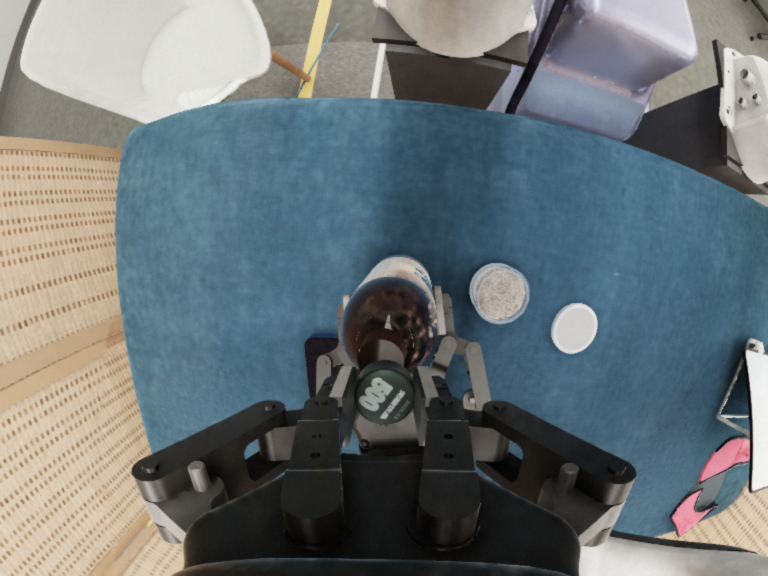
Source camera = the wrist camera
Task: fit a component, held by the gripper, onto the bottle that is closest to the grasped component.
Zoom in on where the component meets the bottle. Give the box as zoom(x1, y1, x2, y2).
zoom(330, 320, 450, 440)
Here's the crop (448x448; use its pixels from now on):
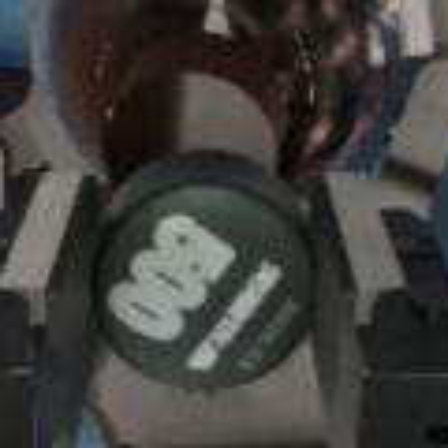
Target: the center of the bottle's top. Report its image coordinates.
[188, 154]
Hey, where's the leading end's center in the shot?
[205, 249]
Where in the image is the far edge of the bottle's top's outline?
[171, 229]
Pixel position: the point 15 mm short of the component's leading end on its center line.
[204, 291]
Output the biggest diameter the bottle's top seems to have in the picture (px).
177 px
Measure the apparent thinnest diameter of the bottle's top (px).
157 px
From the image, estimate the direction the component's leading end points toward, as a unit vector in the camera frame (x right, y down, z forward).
[0.01, -0.05, 1.00]
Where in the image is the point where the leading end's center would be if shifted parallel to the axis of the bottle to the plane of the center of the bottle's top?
[211, 217]
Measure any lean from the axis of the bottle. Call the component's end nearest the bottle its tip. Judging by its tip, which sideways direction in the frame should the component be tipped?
Right
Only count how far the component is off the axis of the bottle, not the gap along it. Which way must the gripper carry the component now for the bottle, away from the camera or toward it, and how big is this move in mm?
Toward the camera, 8.8 mm.
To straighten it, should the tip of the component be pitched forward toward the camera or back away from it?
The tip should be pitched forward toward the camera.
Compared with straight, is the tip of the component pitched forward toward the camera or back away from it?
The tip is pitched back away from the camera.
